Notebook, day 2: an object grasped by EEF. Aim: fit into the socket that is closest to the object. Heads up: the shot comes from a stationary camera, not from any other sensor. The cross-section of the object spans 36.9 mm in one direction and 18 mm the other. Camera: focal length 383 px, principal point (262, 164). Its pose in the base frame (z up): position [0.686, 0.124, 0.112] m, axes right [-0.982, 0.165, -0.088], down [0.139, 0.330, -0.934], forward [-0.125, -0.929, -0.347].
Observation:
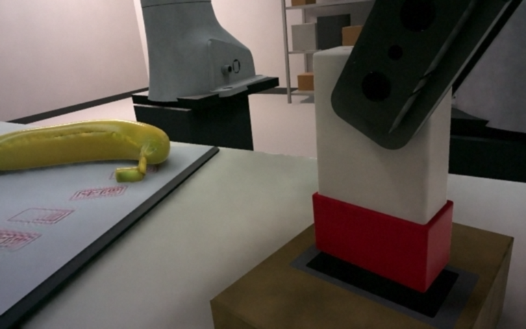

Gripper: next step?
Turn the object 3 degrees counterclockwise, as seen from its top. Then guide it straight in.

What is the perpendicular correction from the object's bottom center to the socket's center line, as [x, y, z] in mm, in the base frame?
[0.0, 0.3, 0.0]

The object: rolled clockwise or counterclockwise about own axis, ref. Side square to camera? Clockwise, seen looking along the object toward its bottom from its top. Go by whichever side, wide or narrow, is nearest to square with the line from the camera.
Clockwise

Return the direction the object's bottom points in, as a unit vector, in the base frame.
[-0.03, -0.02, -1.00]

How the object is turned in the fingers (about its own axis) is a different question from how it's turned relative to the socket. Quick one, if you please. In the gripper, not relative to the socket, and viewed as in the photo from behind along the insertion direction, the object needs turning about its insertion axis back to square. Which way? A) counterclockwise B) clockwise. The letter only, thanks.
A

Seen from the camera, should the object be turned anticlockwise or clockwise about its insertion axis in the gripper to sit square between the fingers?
Anticlockwise

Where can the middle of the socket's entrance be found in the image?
(378, 269)

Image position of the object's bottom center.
(378, 254)

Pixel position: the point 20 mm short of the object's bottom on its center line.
(378, 199)

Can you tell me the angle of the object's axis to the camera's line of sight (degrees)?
54

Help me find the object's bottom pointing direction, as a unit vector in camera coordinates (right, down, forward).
[0.11, 0.92, 0.37]

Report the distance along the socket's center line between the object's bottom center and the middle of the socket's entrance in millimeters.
5.5 mm

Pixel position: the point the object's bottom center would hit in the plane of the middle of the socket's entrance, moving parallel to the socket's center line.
(378, 269)
